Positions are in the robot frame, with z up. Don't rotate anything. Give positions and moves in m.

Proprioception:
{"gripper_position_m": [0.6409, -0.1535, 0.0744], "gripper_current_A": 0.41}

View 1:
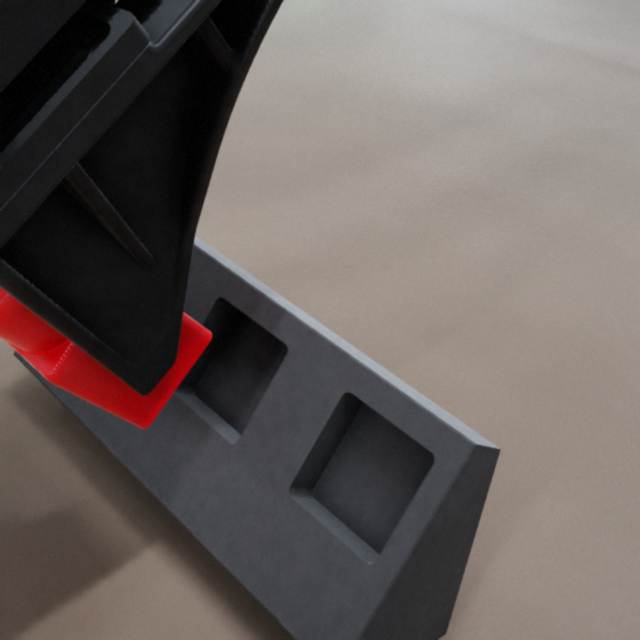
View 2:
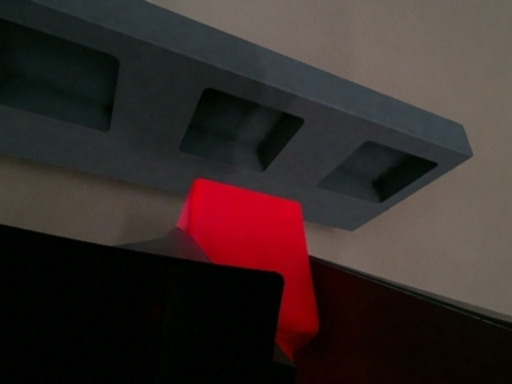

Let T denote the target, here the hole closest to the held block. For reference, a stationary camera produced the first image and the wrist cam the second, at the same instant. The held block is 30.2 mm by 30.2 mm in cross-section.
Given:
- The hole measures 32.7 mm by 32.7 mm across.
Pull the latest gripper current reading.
0.41 A
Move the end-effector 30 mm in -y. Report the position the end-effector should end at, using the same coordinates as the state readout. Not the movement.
[0.6409, -0.1835, 0.0744]
